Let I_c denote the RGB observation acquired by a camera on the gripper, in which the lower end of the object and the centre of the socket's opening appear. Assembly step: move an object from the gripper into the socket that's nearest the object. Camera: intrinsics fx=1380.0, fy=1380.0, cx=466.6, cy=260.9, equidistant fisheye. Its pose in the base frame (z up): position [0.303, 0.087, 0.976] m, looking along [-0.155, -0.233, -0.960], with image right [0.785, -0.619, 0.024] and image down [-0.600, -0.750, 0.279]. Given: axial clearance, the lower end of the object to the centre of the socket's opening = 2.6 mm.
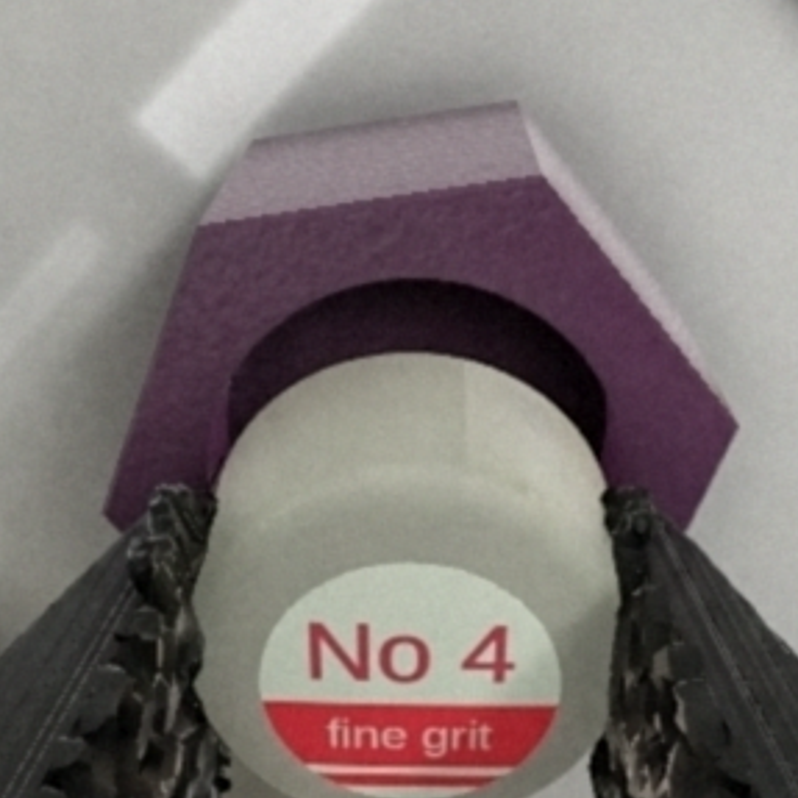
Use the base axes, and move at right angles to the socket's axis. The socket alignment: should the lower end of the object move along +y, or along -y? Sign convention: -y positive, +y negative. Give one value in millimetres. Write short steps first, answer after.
Move right ≈ 0.1 mm, along [0.76, -0.65, 0.00]
Move to the far side ≈ -3.4 mm, along [-0.65, -0.76, 0.00]
y: 0.1 × -0.65 + -3.4 × -0.76 = 2.5 mm
Answer: -2.5
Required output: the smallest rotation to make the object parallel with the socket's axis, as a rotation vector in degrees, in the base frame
[-3, 3, 0]
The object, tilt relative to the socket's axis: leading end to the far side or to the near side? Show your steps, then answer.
If it were straight, the object would be seen about 27° from end-on
It's seen about 31° from end-on
Its rear end leans 31 - 27 = 4° to the far side, so its leading end points to the near side
Answer: near side
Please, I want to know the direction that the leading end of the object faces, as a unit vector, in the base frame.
[0.04, 0.05, -1.00]
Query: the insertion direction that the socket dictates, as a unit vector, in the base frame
[0.00, 0.00, -1.00]
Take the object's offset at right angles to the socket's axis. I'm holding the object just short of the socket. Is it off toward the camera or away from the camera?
It's off away from the camera.
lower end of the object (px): (412, 532)
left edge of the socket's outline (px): (207, 470)
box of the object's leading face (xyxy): [215, 351, 608, 688]
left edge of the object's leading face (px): (215, 524)
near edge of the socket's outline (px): (420, 277)
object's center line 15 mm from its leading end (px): (408, 647)
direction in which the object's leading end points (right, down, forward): [-0.02, -0.34, 0.94]
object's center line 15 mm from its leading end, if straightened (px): (409, 635)
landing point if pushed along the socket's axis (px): (412, 517)
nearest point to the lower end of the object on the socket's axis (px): (414, 492)
